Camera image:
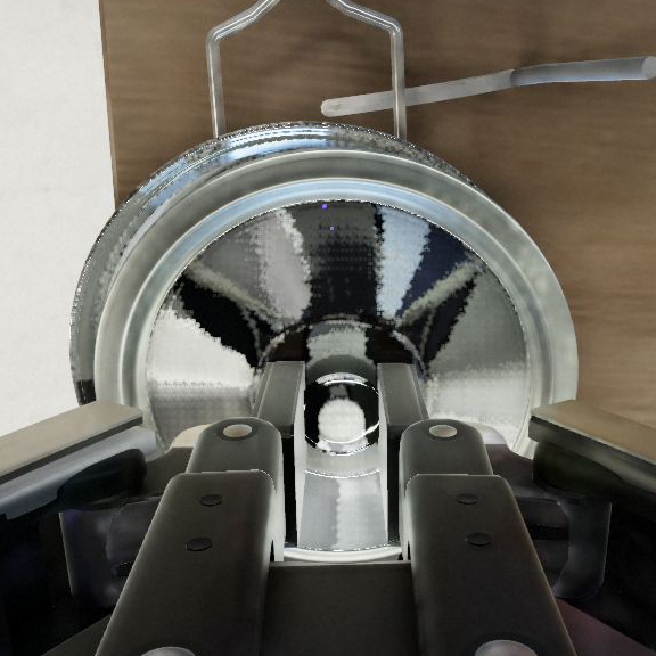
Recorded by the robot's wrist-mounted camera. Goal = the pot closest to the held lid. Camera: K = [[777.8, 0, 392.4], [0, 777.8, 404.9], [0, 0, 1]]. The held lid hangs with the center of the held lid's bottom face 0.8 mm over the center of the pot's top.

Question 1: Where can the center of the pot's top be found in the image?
(316, 374)

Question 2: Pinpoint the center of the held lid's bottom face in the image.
(341, 392)

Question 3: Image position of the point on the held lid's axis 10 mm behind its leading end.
(341, 413)

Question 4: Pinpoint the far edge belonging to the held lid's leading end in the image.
(335, 558)

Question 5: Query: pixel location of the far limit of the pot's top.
(312, 572)

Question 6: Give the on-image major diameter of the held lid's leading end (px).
406 px

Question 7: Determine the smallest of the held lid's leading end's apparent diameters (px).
370 px

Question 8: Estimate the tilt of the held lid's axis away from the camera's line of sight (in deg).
24°

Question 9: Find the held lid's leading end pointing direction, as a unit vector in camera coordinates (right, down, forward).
[-0.06, -0.42, 0.90]

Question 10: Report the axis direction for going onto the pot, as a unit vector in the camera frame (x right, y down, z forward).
[-0.06, -0.41, 0.91]

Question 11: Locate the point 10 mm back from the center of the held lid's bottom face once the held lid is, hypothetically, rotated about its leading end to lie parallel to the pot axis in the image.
(341, 412)

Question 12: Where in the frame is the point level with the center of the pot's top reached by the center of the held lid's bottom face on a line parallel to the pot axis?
(341, 391)

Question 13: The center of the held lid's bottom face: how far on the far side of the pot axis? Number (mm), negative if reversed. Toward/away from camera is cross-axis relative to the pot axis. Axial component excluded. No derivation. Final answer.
4

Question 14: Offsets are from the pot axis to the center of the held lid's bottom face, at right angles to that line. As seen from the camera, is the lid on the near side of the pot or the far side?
far

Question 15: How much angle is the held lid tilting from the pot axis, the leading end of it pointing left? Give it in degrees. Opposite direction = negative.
0

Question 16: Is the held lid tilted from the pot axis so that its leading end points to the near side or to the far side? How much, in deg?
near side, 1°
